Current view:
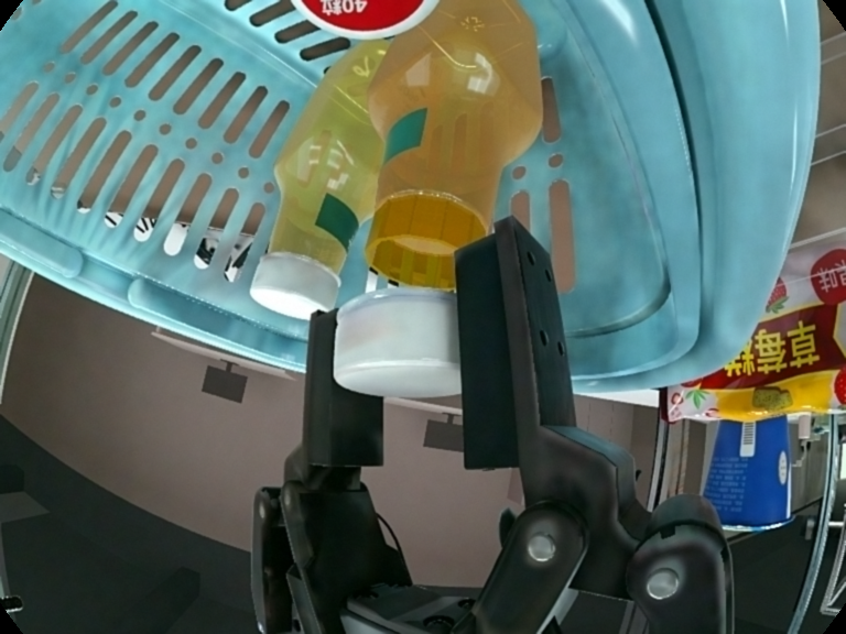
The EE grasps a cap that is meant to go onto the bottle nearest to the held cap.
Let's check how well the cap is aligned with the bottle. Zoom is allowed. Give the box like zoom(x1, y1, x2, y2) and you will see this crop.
zoom(280, 140, 550, 410)
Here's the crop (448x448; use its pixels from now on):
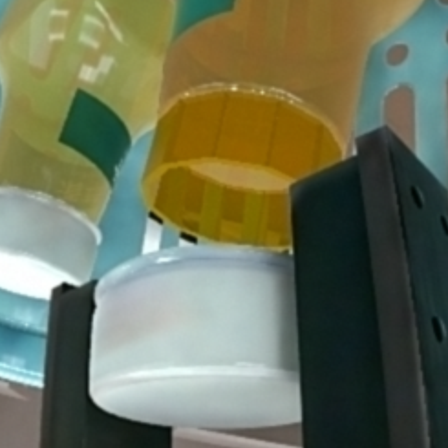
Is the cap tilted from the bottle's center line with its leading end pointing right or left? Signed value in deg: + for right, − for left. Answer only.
-10
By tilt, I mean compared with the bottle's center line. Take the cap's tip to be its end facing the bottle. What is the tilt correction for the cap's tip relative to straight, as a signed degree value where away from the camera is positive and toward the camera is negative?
-6°
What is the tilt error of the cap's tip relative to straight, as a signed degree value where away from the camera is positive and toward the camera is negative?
+6°
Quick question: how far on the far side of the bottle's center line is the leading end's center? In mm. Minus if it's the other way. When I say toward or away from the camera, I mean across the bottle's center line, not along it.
-0.4
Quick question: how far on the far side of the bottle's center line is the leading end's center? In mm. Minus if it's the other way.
-0.4
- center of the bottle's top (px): (236, 210)
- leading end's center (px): (219, 301)
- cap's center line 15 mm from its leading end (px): (218, 394)
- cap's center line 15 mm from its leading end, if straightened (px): (201, 394)
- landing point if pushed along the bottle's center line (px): (237, 209)
